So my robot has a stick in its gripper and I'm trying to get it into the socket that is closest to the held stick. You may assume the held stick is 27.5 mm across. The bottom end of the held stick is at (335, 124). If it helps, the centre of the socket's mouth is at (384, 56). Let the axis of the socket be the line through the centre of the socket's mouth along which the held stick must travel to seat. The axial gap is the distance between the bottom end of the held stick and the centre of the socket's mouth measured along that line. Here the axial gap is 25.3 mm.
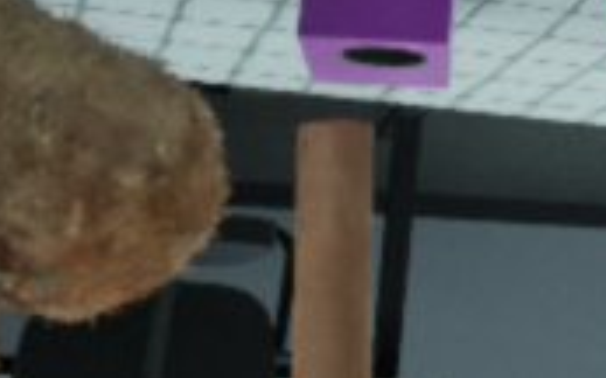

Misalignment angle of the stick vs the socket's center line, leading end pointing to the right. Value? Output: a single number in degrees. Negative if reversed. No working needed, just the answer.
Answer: -5

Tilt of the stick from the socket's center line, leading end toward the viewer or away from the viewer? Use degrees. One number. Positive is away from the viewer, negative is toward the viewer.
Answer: -3

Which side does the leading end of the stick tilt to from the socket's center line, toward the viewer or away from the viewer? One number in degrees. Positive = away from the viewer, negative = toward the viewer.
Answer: -3

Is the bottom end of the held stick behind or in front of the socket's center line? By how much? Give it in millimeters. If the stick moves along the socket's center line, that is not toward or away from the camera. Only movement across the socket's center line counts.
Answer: Can't tell exactly from this view: probably between 2 mm in front and 23 mm behind. A closer look or another angle would help.
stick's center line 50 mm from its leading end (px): (333, 255)
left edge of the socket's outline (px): (341, 53)
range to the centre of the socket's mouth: 70.3 cm
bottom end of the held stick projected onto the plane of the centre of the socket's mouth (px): (342, 61)
